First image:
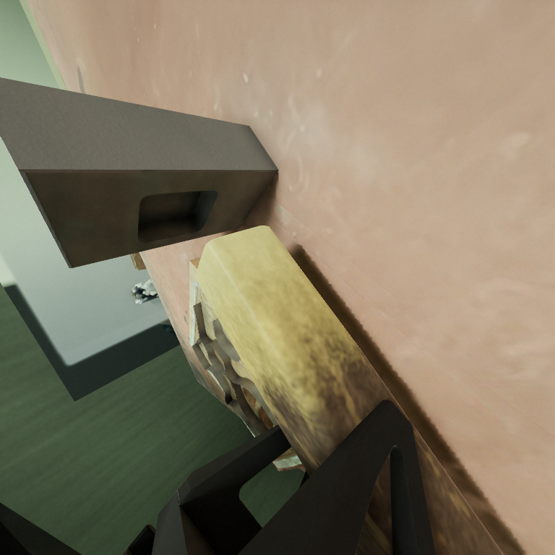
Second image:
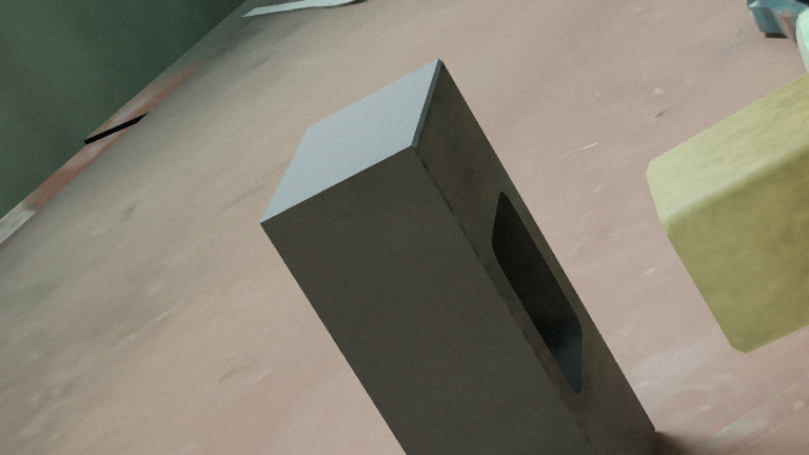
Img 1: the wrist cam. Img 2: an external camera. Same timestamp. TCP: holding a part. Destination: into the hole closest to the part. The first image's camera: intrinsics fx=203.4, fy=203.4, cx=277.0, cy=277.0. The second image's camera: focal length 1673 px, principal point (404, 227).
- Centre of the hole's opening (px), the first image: (178, 217)
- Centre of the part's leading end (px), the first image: (229, 249)
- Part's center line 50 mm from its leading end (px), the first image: (281, 329)
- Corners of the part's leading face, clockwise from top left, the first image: (203, 239), (268, 221), (246, 256), (193, 276)
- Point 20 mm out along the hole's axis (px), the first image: (196, 248)
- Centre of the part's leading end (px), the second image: (687, 260)
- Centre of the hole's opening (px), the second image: (539, 290)
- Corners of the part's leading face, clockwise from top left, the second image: (639, 163), (713, 290), (738, 363), (658, 227)
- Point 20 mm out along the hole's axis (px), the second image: (622, 250)
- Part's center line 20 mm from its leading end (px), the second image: (770, 217)
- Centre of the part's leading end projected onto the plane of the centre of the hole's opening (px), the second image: (565, 317)
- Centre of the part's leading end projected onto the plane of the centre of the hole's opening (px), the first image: (202, 204)

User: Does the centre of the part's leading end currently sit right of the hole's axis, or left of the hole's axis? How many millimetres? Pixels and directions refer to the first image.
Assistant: Right, 14.3 mm

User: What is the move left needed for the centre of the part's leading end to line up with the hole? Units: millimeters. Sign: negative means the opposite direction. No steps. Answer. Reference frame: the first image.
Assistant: 14.3

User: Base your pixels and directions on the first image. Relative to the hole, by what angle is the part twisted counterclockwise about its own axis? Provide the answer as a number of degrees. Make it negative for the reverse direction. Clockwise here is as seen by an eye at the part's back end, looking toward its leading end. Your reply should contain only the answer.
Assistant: 4

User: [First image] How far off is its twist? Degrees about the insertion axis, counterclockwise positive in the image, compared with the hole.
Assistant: +4

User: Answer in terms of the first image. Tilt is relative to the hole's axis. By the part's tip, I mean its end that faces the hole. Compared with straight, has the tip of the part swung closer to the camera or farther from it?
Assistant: farther
